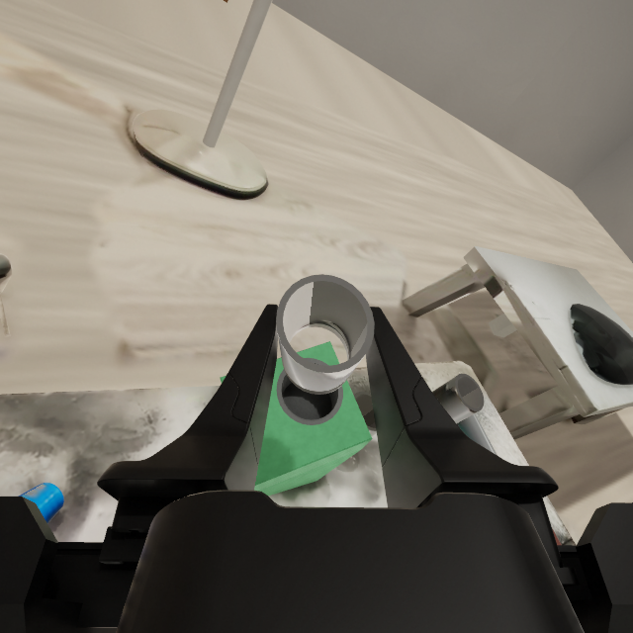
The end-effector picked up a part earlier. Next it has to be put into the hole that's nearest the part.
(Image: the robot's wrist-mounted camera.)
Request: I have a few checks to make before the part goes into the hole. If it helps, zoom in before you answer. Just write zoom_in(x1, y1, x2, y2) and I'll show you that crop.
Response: zoom_in(150, 250, 410, 510)
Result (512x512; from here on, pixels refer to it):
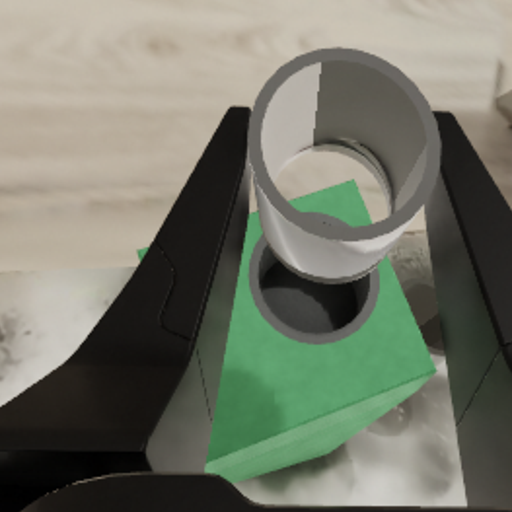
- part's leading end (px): (327, 211)
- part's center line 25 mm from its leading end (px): (333, 186)
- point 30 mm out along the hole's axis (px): (321, 246)
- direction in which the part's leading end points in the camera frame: [-0.05, 0.30, 0.95]
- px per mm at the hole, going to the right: 3.0
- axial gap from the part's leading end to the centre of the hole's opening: 86.4 mm
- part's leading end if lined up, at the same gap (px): (340, 170)
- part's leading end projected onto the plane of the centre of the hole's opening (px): (304, 307)

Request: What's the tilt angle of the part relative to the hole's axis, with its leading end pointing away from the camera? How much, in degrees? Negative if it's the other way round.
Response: 10

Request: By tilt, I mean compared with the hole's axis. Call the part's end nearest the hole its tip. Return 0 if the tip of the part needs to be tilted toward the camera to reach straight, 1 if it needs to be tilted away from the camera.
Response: 0

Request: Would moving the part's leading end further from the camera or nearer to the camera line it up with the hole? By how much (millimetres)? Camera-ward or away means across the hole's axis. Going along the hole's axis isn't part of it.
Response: 11.1 mm further

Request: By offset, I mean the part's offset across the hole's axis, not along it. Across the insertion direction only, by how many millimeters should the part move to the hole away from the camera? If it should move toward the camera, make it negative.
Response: +11.1 mm
